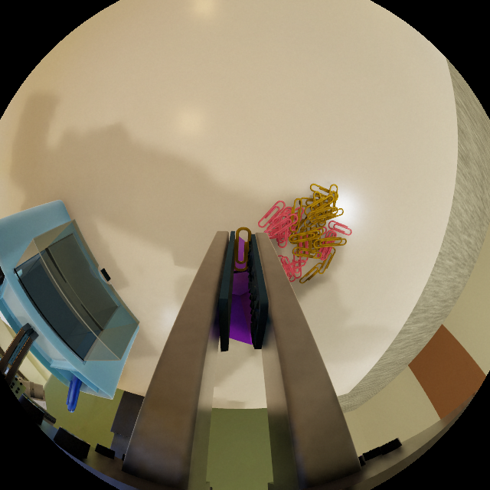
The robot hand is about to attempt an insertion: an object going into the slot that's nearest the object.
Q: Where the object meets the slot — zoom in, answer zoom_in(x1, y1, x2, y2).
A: zoom_in(190, 220, 290, 320)
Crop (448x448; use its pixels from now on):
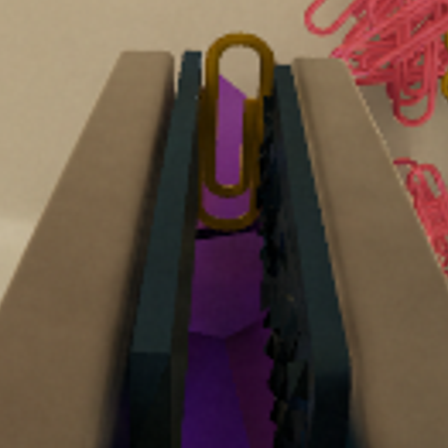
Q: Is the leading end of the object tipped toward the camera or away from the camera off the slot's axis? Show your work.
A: If it were straight, the object would be seen about 61° from end-on
It's seen about 40° from end-on
Its rear end leans 61 - 40 = 21° toward the camera, so its leading end points away from the camera
Answer: away
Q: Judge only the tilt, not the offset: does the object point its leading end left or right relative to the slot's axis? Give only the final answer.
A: left
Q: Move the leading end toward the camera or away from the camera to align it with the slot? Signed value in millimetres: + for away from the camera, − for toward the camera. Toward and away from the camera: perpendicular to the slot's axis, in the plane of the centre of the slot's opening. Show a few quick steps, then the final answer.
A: Leading end at (225, 228), slot at (221, 230)
Gap along the axis ≈ 1.3 mm
Pushed straight in, it lands at (226, 237)
Its miss has a component of 7.9 px toward the camera
Scale that way ≈ 4.0 px/mm
Offset = 7.9 / 4.0 = 2.0 mm
Answer: 2.0
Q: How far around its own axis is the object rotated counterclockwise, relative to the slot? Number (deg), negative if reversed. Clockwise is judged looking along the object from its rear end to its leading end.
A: -5
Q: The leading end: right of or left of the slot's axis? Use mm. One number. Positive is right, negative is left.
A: 0.5
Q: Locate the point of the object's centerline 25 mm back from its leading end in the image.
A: (232, 68)
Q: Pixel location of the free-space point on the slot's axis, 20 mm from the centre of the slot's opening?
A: (190, 81)
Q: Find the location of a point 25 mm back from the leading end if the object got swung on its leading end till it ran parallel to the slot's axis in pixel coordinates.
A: (185, 34)
